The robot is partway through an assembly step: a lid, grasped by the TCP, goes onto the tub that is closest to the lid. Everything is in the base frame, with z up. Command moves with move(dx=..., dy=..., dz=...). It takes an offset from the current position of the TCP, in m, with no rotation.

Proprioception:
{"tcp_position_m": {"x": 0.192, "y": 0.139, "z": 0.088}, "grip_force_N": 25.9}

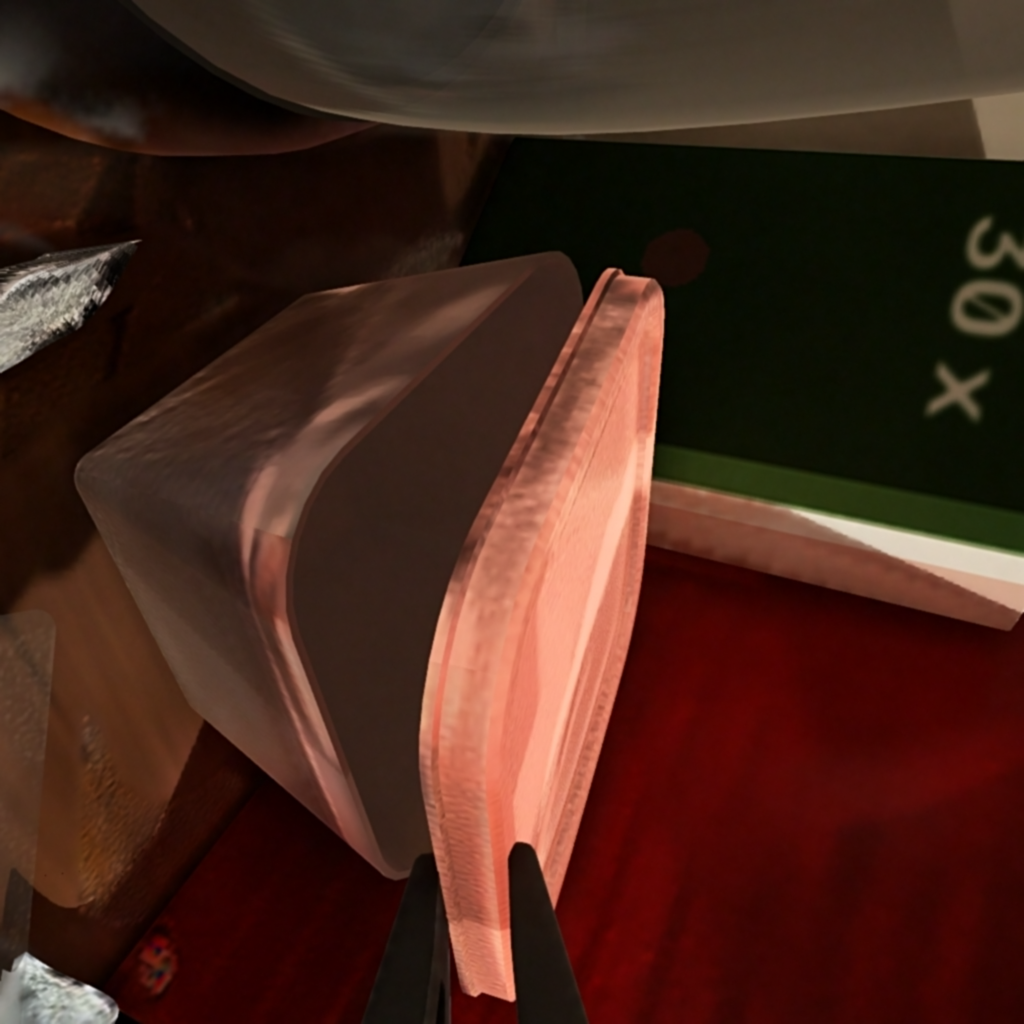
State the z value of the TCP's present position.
0.088 m

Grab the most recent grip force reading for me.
25.9 N
